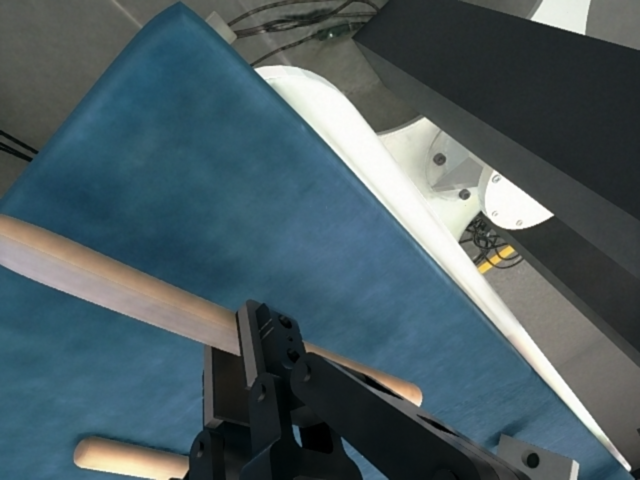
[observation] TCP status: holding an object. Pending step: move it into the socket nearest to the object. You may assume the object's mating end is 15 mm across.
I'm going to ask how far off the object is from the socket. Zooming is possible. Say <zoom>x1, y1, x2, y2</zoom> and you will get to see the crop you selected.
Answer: <zoom>340, 270, 550, 480</zoom>
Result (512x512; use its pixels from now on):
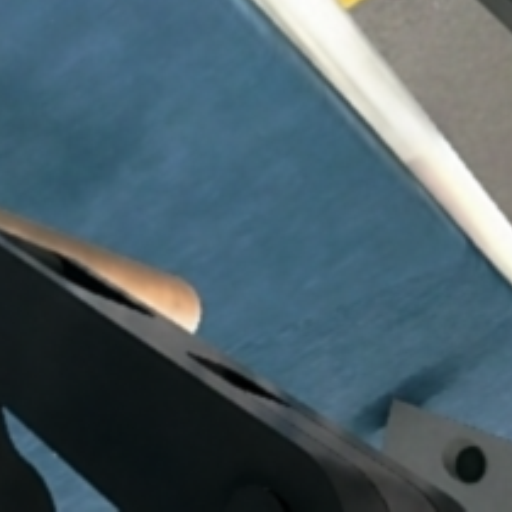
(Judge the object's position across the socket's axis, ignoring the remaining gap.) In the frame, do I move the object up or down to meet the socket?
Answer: up
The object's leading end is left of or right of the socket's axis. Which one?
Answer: left
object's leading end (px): (181, 313)
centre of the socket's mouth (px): (463, 460)
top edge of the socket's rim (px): (457, 437)
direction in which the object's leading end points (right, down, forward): [0.70, 0.44, 0.56]
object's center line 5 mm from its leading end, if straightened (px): (171, 307)
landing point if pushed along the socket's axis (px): (459, 473)
